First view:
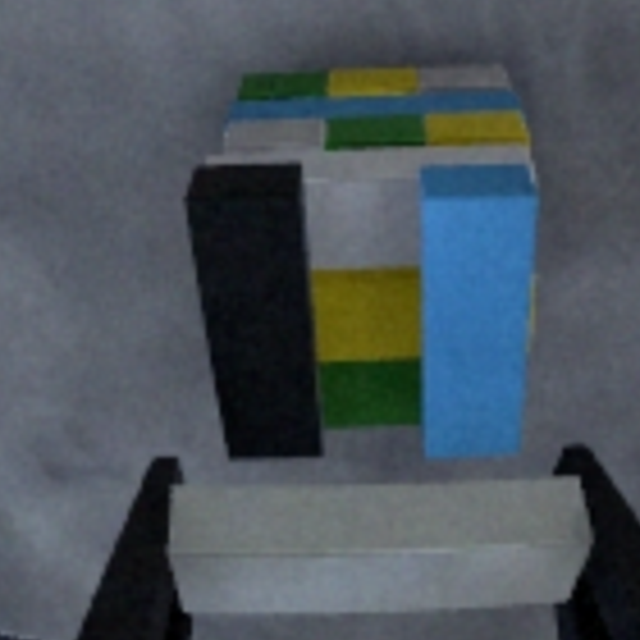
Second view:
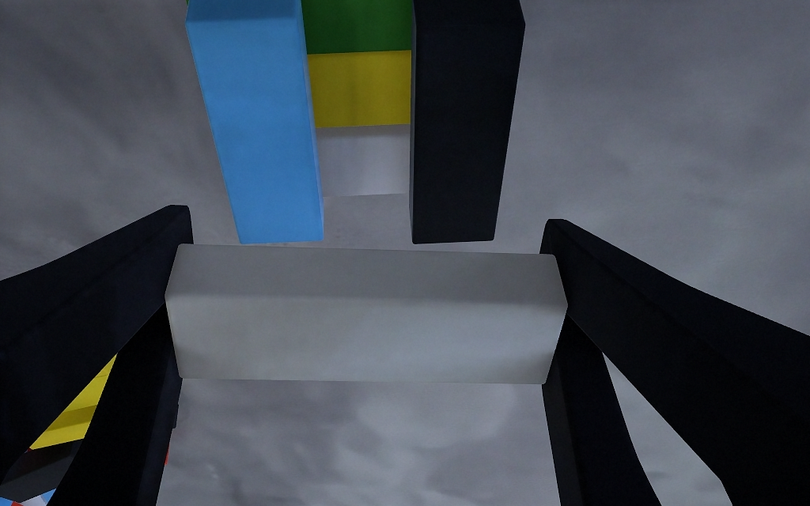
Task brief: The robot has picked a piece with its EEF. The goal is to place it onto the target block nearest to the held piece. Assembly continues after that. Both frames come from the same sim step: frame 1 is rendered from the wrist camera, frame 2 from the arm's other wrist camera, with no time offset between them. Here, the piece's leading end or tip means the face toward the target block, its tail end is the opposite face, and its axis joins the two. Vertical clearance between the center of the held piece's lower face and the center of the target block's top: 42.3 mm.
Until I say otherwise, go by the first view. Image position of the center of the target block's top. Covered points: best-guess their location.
(368, 323)
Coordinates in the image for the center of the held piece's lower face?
(376, 516)
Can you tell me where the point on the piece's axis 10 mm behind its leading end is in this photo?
(381, 584)
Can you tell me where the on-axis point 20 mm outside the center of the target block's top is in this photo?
(370, 404)
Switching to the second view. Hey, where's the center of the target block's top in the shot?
(361, 92)
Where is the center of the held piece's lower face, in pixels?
(367, 290)
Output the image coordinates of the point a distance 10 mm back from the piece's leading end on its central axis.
(367, 342)
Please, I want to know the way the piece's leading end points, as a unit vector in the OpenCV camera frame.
[-0.03, -0.66, 0.75]
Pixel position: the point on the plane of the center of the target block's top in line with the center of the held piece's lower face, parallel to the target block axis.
(359, 93)
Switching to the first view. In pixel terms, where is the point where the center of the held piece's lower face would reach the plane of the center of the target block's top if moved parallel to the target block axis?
(369, 321)
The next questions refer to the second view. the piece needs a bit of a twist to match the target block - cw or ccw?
ccw
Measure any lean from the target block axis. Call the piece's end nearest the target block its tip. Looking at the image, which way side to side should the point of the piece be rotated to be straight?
Left
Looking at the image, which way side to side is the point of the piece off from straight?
Right
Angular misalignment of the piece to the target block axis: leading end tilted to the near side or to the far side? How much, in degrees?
far side, 10°
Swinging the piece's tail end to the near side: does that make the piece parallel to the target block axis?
no
